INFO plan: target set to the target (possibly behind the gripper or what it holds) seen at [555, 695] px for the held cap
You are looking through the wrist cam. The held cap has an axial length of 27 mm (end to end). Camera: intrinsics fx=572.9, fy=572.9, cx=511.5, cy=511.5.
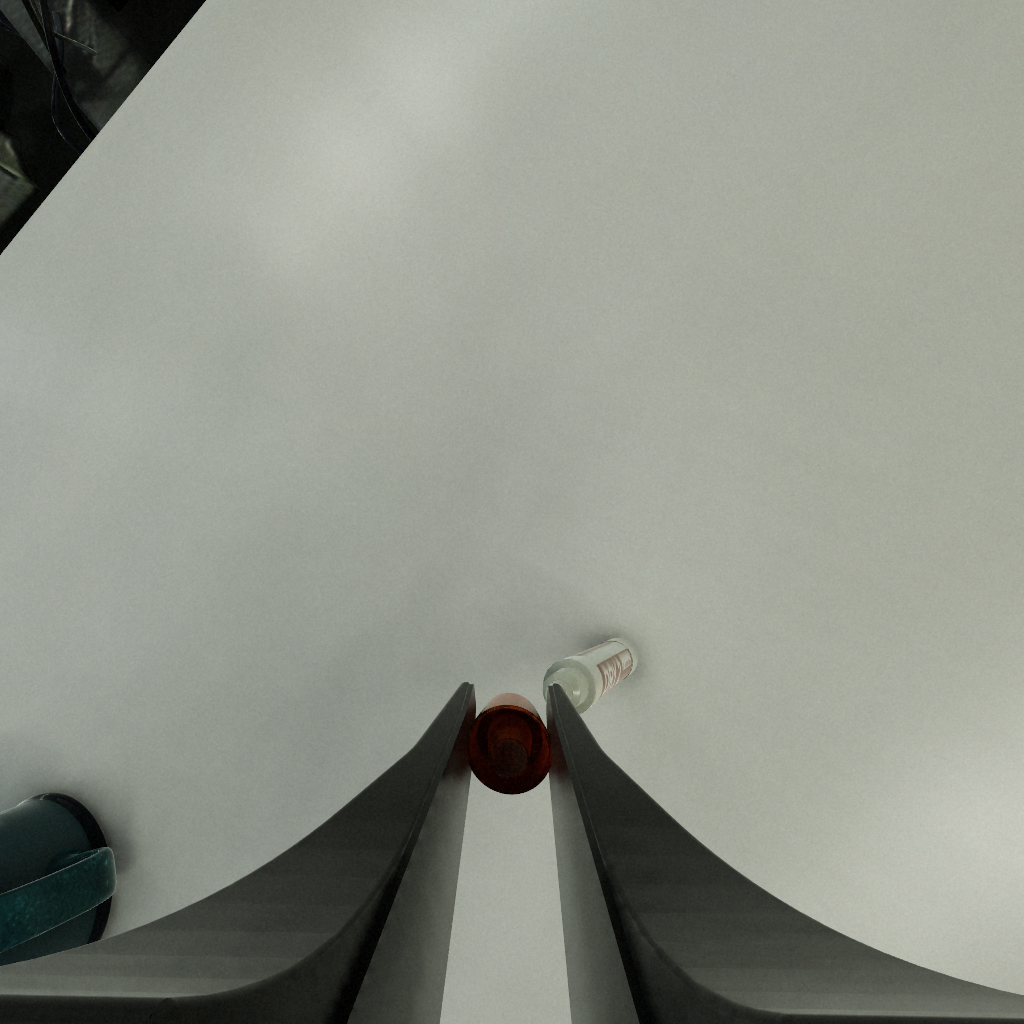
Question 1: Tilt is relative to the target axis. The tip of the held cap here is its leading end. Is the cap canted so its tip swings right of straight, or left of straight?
Left
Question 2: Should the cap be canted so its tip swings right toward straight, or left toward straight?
Right
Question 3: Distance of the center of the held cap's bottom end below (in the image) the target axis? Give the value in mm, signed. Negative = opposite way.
3
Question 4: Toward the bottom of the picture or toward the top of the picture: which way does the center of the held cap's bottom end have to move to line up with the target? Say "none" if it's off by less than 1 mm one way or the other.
up
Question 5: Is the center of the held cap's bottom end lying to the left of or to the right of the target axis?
left
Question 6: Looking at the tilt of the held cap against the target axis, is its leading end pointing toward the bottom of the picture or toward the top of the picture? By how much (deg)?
up, 4.4 deg
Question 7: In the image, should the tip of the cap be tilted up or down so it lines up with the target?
down
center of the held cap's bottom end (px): x=510, y=722
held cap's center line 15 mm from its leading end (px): x=505, y=742
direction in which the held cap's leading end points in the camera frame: [0.07, 0.07, 1.00]
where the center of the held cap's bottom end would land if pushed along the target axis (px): x=536, y=705
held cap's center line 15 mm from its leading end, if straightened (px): x=490, y=736
